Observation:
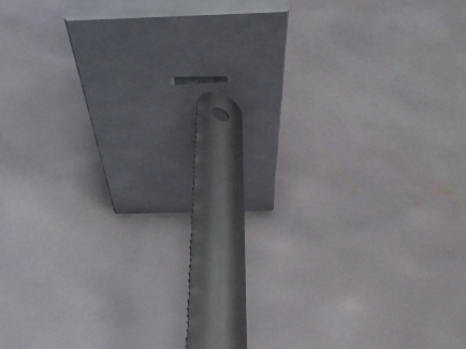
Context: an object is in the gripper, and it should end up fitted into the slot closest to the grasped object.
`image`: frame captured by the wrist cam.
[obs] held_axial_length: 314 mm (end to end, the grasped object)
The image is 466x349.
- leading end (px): (219, 94)
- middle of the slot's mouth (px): (201, 80)
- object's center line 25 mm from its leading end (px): (219, 178)
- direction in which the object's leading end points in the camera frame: [0.04, -0.77, 0.63]
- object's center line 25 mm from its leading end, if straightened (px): (221, 187)
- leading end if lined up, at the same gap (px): (201, 88)
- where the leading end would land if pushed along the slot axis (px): (219, 86)

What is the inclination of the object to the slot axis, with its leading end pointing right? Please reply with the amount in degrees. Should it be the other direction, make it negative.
1

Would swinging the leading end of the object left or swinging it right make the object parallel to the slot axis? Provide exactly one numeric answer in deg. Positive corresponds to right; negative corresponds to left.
-1

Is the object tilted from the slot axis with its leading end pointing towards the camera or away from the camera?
away

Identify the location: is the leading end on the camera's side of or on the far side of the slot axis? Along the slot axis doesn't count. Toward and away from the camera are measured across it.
far side

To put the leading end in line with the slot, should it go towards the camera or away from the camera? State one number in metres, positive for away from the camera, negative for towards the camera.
-0.0018
